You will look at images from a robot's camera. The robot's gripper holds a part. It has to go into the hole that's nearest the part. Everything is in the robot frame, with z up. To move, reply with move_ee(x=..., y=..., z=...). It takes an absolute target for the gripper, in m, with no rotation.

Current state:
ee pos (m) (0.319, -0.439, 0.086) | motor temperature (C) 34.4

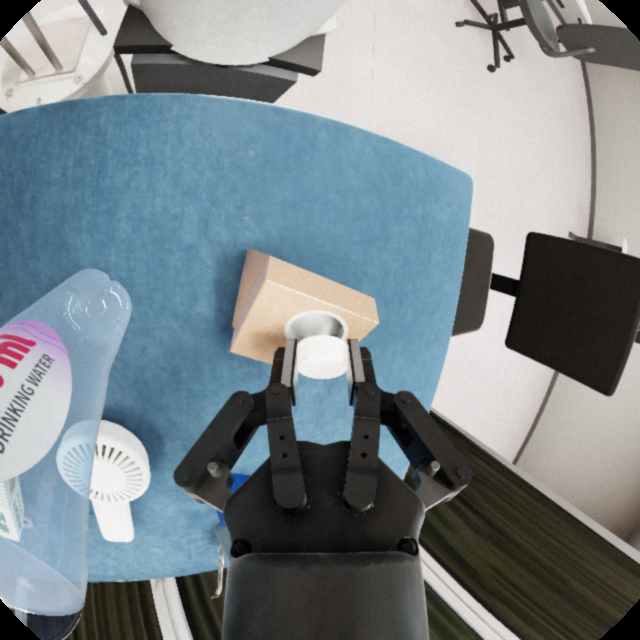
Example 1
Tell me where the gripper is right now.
(0.319, -0.439, 0.086)
